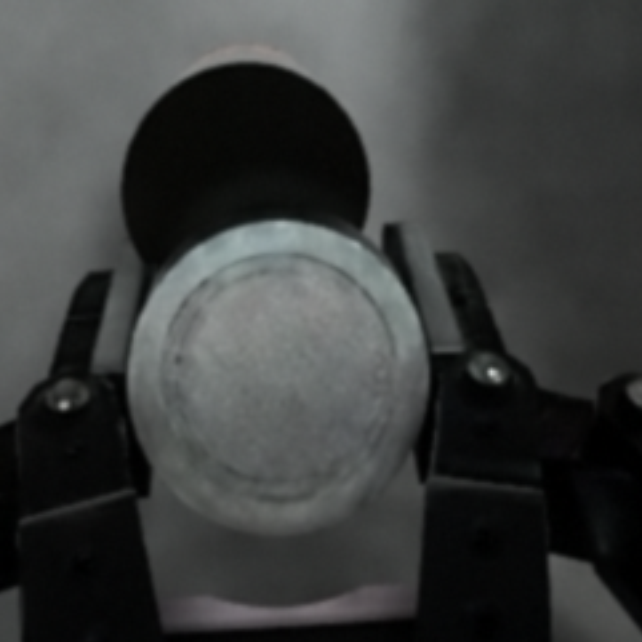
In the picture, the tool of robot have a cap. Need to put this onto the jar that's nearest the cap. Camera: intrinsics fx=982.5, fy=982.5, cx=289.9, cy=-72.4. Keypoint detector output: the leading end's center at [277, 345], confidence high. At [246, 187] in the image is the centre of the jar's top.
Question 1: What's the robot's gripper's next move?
Move the cap 4.5 mm left and 20.2 mm up in the image. Then slide it straight on.
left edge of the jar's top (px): [119, 189]
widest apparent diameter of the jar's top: 257 px
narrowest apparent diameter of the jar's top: 247 px
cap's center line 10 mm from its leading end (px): [278, 369]
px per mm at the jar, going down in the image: 6.3
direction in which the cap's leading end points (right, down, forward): [-0.03, 0.09, 1.00]
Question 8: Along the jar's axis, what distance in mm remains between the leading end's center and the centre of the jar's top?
Unclear when looking along the axis: about 2 to 20 mm. A side view would settle it.
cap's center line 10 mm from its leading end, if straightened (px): [279, 370]
